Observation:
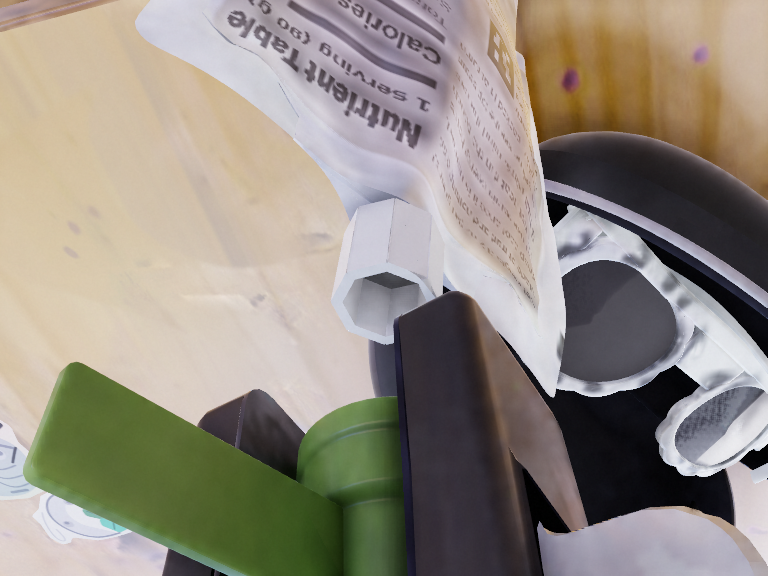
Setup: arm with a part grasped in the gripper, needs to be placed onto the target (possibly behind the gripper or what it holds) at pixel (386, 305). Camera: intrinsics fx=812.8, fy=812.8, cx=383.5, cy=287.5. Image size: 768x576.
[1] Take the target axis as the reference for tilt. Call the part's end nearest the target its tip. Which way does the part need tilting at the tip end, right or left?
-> Right
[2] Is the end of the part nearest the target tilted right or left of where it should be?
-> left
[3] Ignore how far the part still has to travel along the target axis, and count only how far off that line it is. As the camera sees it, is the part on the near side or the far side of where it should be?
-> the far side
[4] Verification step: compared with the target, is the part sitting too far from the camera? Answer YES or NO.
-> YES
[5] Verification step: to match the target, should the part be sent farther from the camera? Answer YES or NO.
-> NO
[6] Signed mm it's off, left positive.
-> -2 mm
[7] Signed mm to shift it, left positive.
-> 2 mm
